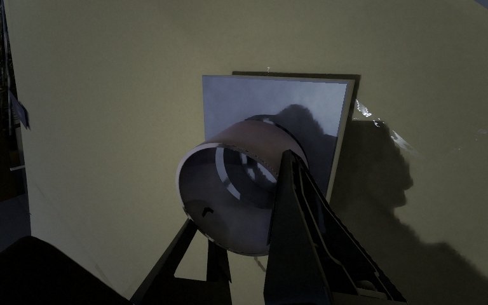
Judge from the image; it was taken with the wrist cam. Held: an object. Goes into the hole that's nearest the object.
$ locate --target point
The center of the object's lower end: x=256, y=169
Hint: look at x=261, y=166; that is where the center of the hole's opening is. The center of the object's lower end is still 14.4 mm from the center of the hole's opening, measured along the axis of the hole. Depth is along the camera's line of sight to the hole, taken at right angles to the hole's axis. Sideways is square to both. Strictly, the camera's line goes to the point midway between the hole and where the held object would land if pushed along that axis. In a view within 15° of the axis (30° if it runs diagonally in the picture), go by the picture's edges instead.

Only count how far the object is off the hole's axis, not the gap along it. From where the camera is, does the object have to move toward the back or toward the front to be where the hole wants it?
back
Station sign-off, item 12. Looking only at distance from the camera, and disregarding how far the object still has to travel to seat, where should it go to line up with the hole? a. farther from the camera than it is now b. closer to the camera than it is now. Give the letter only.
a
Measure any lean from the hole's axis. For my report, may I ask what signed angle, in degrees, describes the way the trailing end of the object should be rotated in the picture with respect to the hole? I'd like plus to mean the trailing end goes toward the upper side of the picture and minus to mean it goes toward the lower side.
+7.5°
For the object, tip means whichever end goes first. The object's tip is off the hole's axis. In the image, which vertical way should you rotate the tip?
Down
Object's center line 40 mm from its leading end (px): x=234, y=197
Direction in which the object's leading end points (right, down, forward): [0.41, -0.39, 0.83]
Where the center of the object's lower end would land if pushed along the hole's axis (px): x=264, y=163
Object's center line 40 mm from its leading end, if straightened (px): x=228, y=192
